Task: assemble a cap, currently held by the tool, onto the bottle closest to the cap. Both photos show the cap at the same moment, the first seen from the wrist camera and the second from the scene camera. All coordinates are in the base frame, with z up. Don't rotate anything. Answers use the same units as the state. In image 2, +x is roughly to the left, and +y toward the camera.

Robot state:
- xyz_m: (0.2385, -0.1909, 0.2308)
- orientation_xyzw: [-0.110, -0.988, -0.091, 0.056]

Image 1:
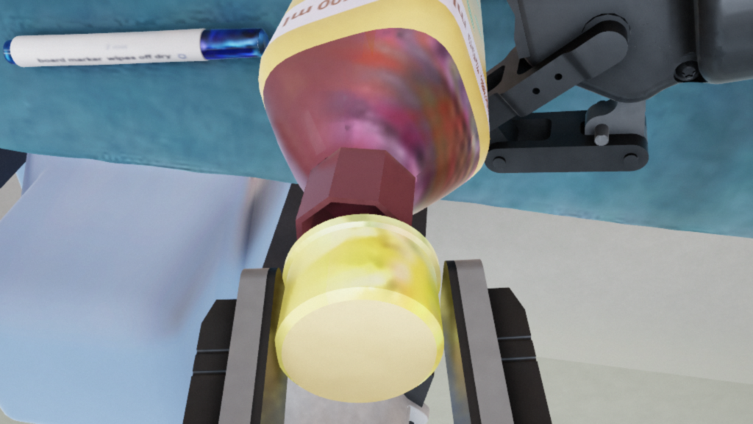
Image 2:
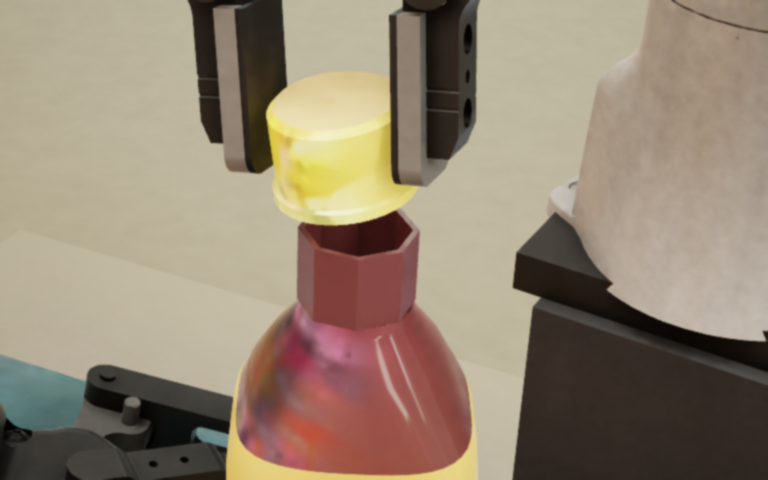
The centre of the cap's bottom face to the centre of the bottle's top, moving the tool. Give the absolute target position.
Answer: (0.2353, -0.1904, 0.2209)

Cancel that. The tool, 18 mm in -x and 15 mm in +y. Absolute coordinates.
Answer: (0.2205, -0.1759, 0.2308)
